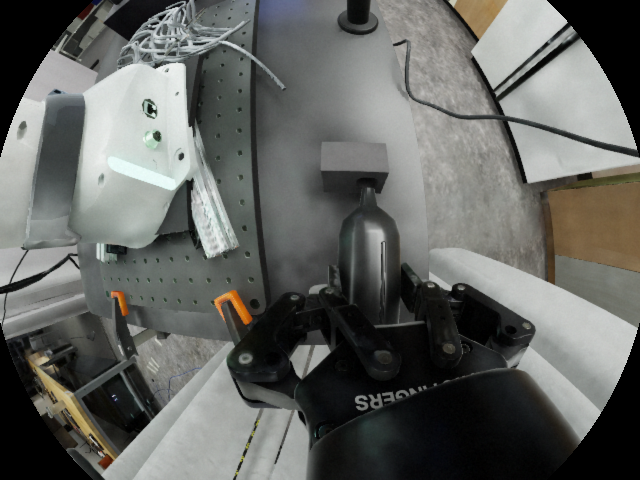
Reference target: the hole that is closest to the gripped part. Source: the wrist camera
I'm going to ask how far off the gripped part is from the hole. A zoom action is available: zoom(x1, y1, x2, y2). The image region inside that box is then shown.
zoom(290, 160, 420, 290)
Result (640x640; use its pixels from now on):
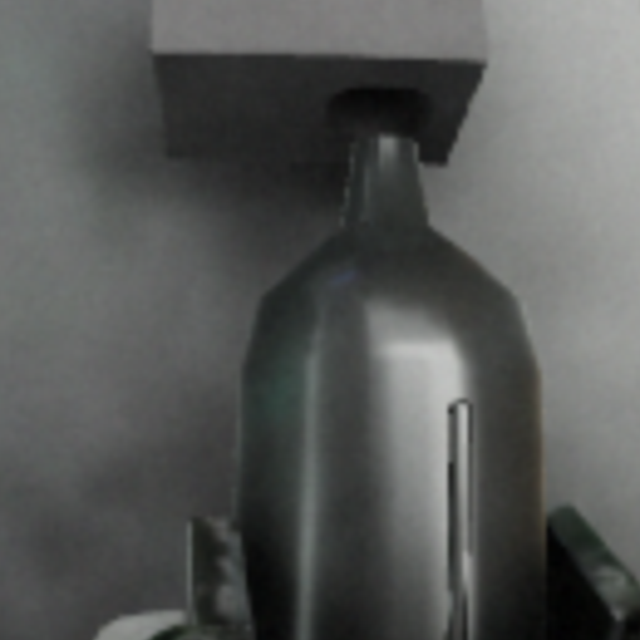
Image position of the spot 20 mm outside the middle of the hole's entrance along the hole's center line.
(385, 228)
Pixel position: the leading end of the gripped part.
(383, 145)
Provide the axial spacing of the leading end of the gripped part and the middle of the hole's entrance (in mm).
5.8
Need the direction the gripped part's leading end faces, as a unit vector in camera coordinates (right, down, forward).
[0.02, -1.00, 0.09]
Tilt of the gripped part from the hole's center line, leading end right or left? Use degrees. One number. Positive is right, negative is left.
1
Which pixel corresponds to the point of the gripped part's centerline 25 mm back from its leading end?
(386, 301)
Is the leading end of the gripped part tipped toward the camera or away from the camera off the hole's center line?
toward
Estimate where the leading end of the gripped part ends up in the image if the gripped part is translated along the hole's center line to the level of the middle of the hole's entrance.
(382, 112)
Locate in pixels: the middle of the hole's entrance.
(380, 112)
